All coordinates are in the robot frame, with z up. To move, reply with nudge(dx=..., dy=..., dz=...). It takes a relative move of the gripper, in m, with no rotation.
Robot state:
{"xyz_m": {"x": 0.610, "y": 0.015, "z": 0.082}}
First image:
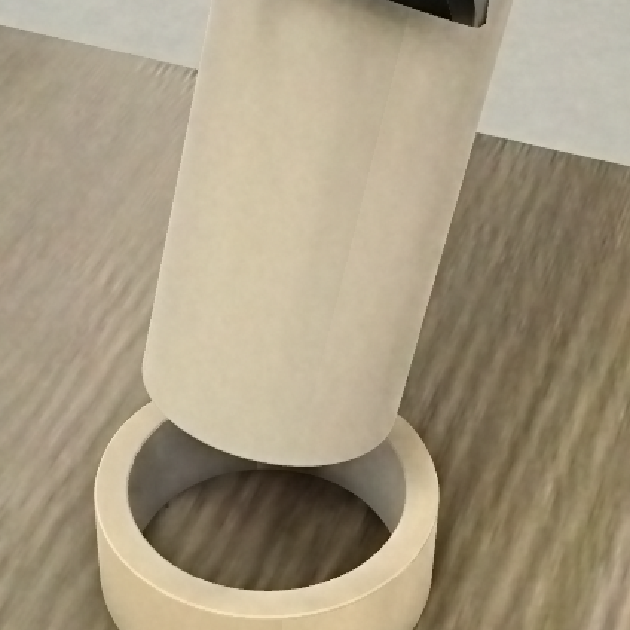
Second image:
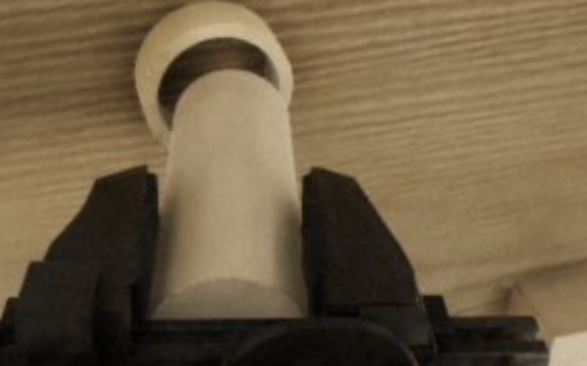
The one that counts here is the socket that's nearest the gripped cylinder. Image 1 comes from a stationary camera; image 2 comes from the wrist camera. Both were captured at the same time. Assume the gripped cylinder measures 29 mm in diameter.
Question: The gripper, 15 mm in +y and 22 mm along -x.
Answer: nudge(dx=-0.022, dy=0.015, dz=0.000)

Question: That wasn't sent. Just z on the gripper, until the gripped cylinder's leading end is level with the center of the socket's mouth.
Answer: nudge(dx=0.000, dy=0.000, dz=-0.015)
